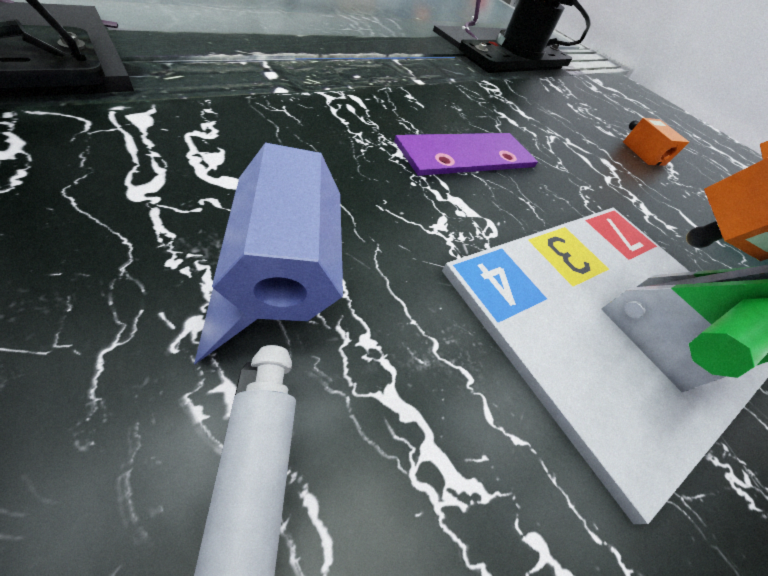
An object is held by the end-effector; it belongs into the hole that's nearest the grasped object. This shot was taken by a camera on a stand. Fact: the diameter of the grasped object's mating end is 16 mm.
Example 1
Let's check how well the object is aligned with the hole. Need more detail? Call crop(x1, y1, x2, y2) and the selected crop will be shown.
crop(10, 166, 420, 576)
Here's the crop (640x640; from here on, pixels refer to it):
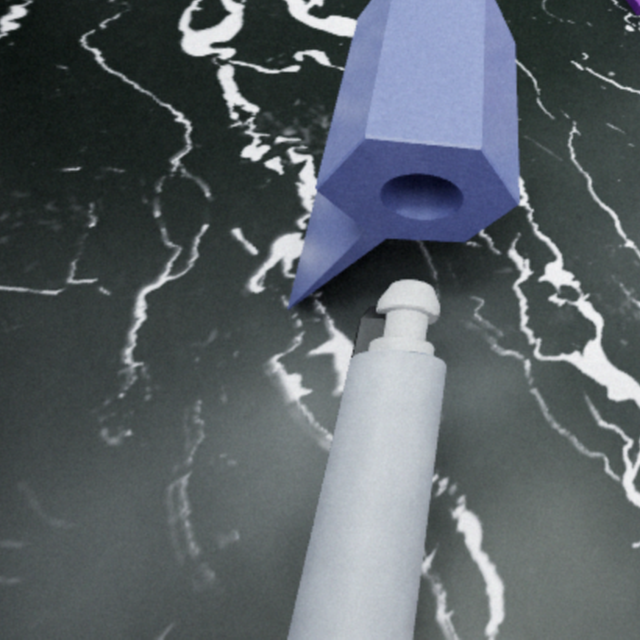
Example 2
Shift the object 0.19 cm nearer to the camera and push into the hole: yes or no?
No. Swing the object's rear end 4° to the right and 3° nearer to the camera, pivoting on its leading end. Then make that move, and push it straight in.
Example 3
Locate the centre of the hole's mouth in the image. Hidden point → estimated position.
x=422, y=198
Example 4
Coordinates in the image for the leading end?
x=412, y=287
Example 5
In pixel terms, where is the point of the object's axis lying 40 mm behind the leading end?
x=368, y=543
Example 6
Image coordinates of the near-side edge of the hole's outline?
x=425, y=174
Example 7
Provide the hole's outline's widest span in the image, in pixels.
84 px
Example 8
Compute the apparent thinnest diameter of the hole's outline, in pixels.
46 px
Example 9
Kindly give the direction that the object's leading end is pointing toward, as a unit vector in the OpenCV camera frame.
[-0.02, -0.83, 0.55]
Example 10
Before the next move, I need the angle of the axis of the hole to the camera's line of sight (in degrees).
56°
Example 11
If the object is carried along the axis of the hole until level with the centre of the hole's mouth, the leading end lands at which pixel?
x=421, y=203
